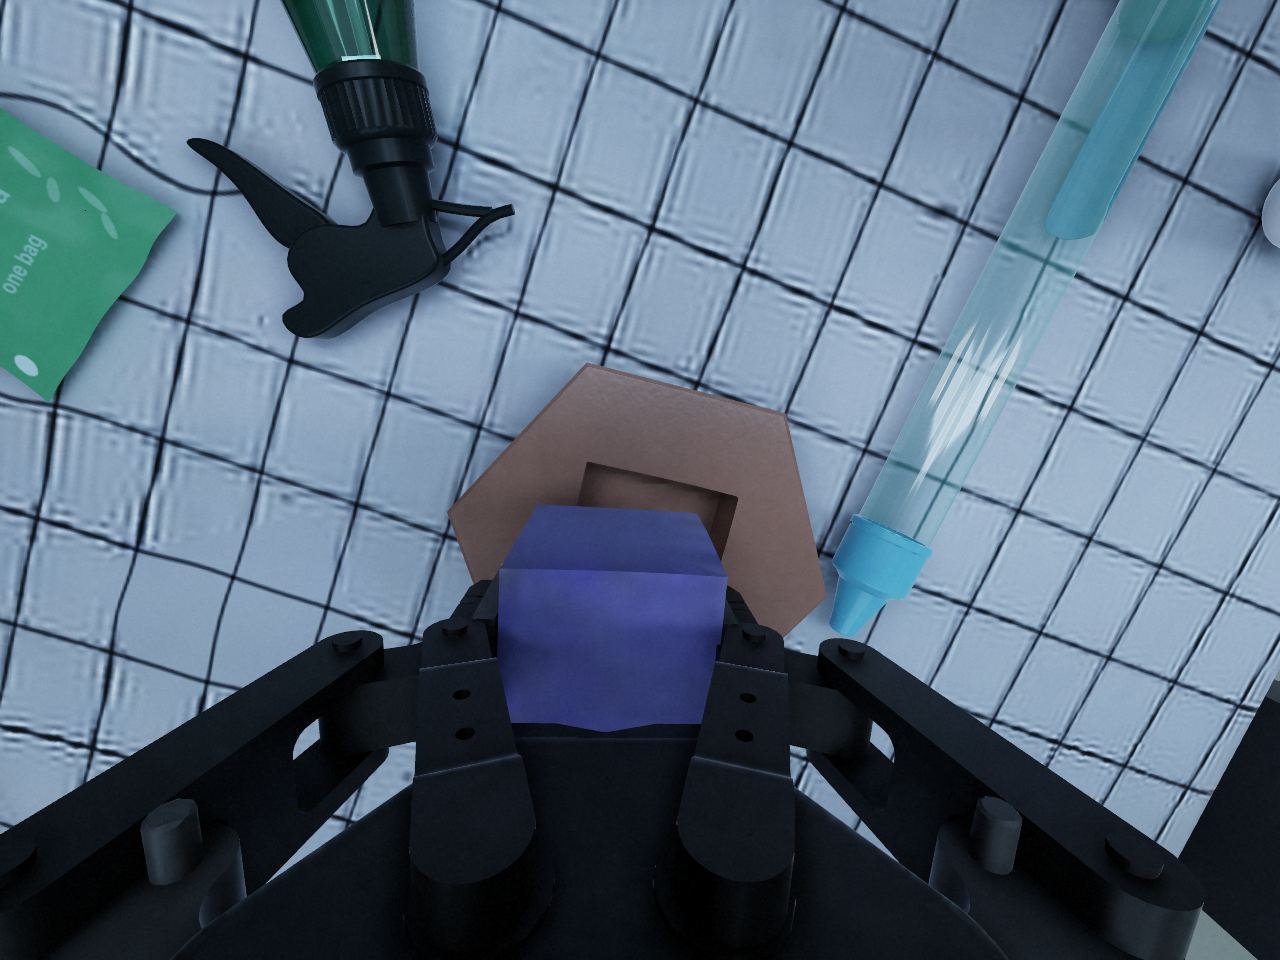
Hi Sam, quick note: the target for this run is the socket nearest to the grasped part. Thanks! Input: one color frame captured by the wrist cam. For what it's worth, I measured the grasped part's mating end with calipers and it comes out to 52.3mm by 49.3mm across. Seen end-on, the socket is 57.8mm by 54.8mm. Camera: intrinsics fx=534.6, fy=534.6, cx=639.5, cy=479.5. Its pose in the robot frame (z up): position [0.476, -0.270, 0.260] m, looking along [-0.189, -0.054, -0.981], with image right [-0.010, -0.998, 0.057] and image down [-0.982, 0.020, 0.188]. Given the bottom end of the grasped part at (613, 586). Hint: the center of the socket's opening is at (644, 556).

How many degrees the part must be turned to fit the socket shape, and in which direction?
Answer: 10° clockwise
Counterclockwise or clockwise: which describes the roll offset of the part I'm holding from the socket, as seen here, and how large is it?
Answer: Counterclockwise, 10°.
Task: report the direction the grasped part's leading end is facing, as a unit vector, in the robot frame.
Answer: [0.04, 0.00, -1.00]
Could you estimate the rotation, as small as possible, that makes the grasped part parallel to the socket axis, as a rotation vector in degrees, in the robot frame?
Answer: [0, 2, 0]
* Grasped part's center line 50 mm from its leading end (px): (614, 679)
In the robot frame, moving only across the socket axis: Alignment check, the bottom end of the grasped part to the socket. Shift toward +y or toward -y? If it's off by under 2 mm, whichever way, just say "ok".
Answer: -y
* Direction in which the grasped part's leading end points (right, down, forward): [-0.06, -0.22, 0.97]
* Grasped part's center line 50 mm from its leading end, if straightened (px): (614, 672)
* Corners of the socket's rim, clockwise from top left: (587, 459), (739, 496), (696, 644), (550, 614)
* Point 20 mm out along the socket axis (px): (648, 576)
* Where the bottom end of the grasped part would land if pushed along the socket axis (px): (612, 563)
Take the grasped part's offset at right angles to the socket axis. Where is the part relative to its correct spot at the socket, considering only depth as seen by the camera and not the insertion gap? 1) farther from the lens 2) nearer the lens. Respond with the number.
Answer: 1
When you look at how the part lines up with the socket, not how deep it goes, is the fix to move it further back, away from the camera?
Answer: No
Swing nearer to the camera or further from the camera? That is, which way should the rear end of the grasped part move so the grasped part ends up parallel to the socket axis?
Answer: Nearer
